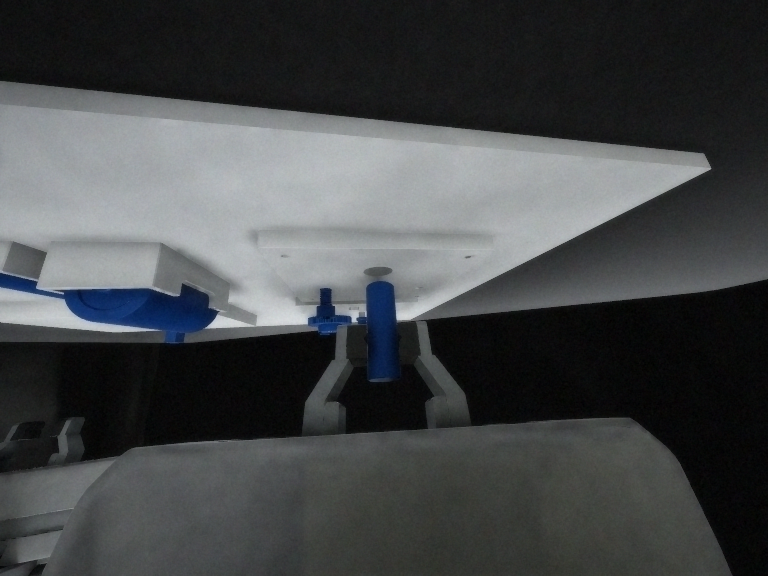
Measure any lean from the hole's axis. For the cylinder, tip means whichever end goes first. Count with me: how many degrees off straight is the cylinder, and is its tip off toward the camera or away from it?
13 degrees, away from the camera.
